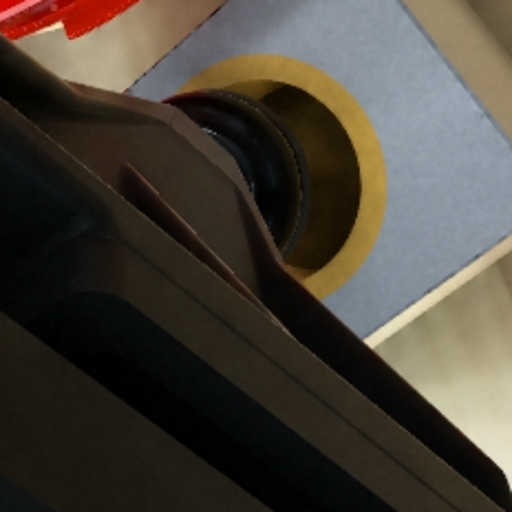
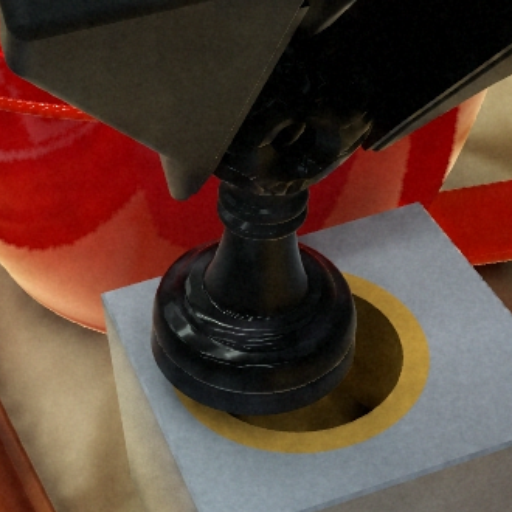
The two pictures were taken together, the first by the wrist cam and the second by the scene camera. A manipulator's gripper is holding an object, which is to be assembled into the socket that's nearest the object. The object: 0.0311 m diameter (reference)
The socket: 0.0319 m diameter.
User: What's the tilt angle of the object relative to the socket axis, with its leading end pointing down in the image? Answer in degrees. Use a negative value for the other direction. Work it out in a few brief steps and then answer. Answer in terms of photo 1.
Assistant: Leading end at (213, 190)
10 mm back along its center line: (192, 194)
If it were straight, that would be at (187, 194)
The difference has a component of 0.8 px down in the image
At about 6.78 px/mm, that's 0.8 / 6.78 = 0.1 mm
Its tail end leans asin(0.1 / 10) = 1° that way, so its leading end points up in the image
Answer: -1
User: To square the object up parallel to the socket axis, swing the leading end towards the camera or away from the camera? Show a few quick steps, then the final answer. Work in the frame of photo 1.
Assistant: Leading end at (213, 190)
10 mm back along its center line: (192, 194)
If it were straight, that would be at (187, 194)
The difference has a component of 4.8 px towards the camera
At about 6.18 px/mm, that's 4.8 / 6.18 = 0.8 mm
Its tail end leans asin(0.8 / 10) = 5° that way, so its leading end points away from the camera
Answer: Towards
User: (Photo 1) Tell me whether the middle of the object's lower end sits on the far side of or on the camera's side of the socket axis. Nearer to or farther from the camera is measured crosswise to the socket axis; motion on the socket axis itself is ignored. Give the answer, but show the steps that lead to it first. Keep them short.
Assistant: Photo 1: leading end at (213, 190), socket at (259, 184)
Photo 2: leading end at (252, 339), socket at (297, 352)
Let g be the gap along the axis, d the offset away from photo 1's camera, and s the offset downward in photo 1
s ≈ -0.2 mm
In photo 1 it looks 7.1 mm out along the axis: 0.37 g + 0.93 d = 7.1
In photo 2 it looks 2.1 mm out along the axis: 0.7 g + 0.07 d - 0.71 s = 2.1
Solving: g = 2.1 mm, d = 6.8 mm
Answer: Far side
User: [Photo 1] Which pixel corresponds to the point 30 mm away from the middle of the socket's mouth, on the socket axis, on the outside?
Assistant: (178, 197)
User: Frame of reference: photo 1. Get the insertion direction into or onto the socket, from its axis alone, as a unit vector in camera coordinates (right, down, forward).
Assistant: [0.47, -0.05, 0.88]
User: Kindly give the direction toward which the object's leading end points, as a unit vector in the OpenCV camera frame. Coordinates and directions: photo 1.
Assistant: [0.39, -0.05, 0.92]
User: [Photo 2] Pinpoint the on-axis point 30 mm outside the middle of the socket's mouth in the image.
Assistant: (294, 198)
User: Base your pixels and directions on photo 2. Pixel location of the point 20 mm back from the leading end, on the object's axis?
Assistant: (258, 241)
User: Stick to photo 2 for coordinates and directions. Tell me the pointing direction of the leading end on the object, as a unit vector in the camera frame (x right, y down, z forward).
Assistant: [0.02, 0.71, 0.70]
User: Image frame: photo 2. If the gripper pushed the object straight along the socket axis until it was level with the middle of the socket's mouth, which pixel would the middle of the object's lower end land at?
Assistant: (253, 349)
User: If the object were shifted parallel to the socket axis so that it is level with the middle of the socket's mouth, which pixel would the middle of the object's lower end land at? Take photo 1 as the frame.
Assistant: (219, 189)
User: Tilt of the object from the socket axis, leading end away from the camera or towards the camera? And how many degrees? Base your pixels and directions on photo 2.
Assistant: 1° away
